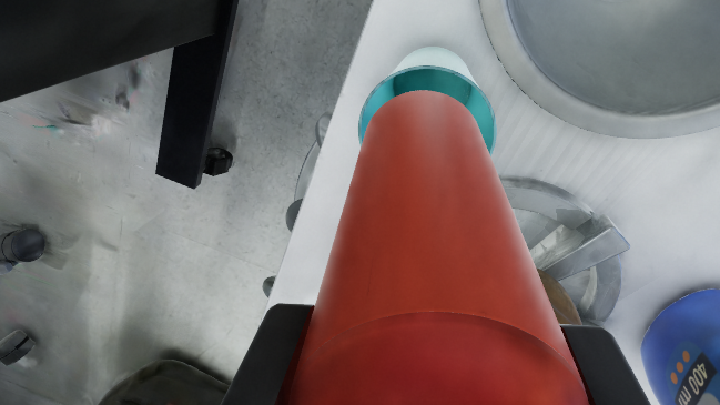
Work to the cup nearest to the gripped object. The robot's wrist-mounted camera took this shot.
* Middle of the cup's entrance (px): (425, 135)
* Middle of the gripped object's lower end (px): (421, 145)
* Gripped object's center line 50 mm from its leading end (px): (426, 249)
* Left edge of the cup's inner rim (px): (360, 127)
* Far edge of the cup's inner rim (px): (418, 192)
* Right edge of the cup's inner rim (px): (492, 143)
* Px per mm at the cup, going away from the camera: 2.6
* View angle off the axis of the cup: 21.3 deg
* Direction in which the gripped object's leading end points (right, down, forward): [0.06, -0.44, 0.90]
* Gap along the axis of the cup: 24.2 mm
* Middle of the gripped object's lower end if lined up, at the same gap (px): (422, 164)
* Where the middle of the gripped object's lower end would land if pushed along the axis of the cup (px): (425, 118)

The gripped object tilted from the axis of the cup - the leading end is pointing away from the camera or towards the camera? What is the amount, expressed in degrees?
Towards, 0.2 deg

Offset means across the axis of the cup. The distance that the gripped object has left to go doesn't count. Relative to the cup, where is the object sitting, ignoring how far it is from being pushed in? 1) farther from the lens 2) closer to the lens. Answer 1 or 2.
2

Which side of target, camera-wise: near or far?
Near.

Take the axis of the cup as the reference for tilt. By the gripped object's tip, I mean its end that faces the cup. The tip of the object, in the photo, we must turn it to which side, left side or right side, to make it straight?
right
